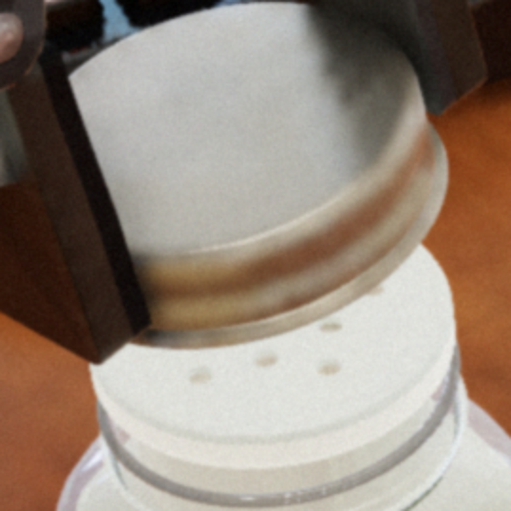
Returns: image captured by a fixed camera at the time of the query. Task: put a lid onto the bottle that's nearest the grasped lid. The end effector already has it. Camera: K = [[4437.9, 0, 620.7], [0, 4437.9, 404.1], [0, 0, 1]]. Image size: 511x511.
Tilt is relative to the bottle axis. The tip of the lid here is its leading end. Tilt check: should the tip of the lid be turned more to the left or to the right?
left
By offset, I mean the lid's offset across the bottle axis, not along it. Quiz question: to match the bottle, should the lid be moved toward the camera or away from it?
Away from it
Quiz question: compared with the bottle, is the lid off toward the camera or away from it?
Toward it
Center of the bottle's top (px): [268, 314]
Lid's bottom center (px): [241, 212]
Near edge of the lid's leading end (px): [260, 344]
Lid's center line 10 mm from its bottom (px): [218, 138]
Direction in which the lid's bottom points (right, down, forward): [0.18, 0.74, 0.65]
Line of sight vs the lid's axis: 53 deg
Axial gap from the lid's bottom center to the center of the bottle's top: 15.5 mm
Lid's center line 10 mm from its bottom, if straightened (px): [230, 136]
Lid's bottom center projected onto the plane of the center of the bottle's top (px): [257, 325]
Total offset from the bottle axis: 2.0 mm
